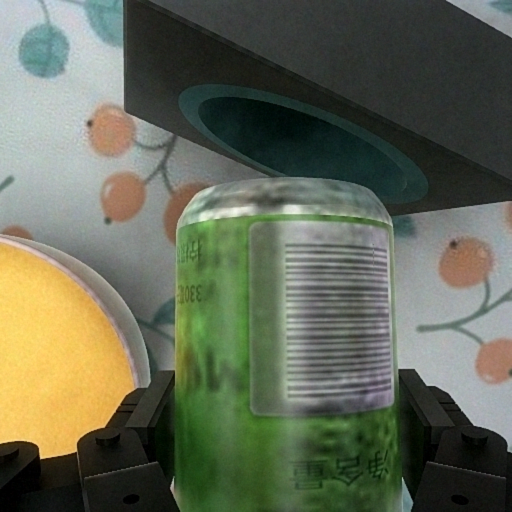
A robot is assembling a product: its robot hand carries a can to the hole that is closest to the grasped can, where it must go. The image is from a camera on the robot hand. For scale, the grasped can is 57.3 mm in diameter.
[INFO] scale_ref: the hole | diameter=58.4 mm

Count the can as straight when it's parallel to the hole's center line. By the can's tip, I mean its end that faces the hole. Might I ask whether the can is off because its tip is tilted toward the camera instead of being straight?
No
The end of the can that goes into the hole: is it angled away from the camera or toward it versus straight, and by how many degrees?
Away from the camera, 2°
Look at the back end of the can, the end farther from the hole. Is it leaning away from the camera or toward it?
Toward it
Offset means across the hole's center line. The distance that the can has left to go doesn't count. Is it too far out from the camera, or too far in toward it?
Too far out from the camera, 2.5 mm.
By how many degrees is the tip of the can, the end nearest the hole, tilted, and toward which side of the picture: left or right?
21° to the left
